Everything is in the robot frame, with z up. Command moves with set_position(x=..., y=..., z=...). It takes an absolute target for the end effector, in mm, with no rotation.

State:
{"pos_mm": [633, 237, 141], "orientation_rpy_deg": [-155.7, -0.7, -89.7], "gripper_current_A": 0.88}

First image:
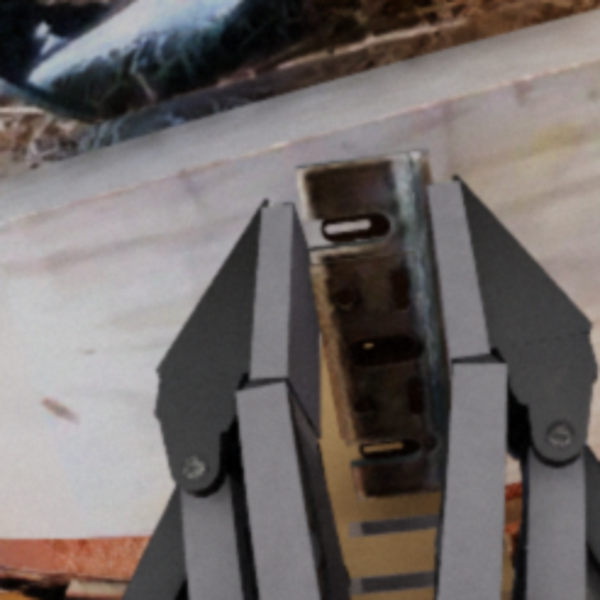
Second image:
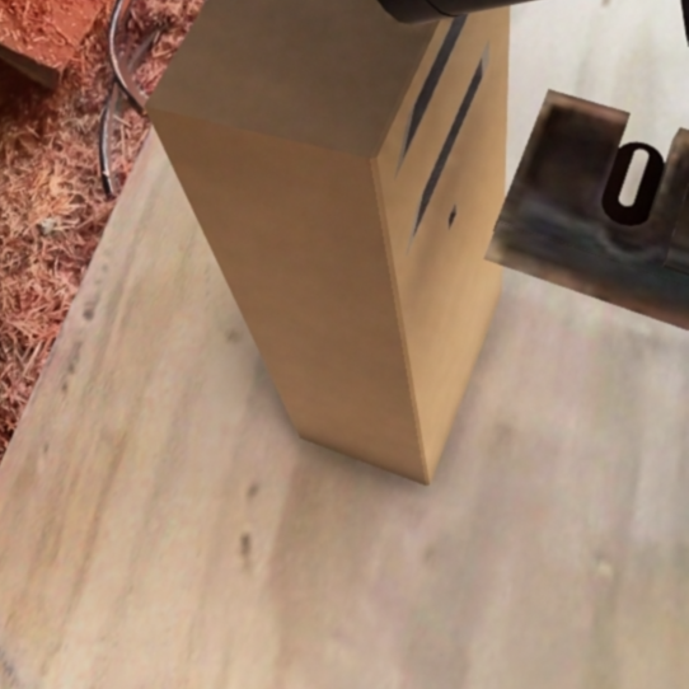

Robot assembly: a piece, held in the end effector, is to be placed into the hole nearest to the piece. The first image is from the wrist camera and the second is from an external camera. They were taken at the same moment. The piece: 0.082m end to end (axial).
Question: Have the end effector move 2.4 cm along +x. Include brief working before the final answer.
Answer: Now at [633, 237, 141]
Move by [24, 0, 0]
x: 633 + 24 = 657
y: 237 + 0 = 237
z: 141 + 0 = 141
Answer: set_position(x=657, y=237, z=141)
